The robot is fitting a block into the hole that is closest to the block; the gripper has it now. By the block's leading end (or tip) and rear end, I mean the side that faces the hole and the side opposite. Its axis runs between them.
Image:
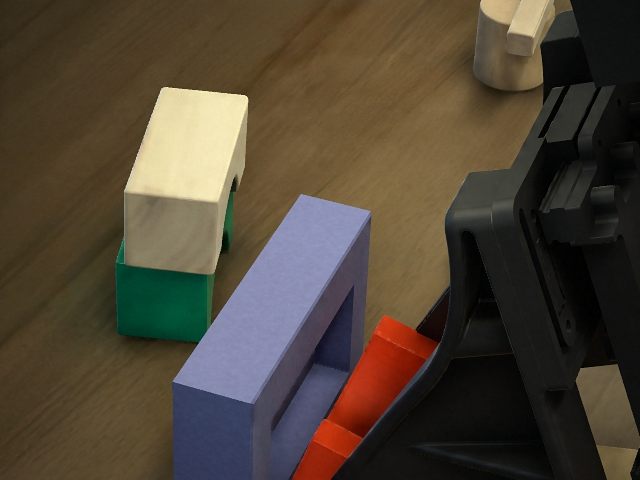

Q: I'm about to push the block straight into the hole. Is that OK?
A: Not yet. Tilt the block's rear end 13° toward the top of the picture and 11° nearer to the camera, pivoting on its leading end. Then slide it straight in.
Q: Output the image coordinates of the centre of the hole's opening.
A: x=312, y=395
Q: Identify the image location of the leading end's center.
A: x=332, y=407
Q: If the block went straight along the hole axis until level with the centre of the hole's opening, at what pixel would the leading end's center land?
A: x=312, y=401
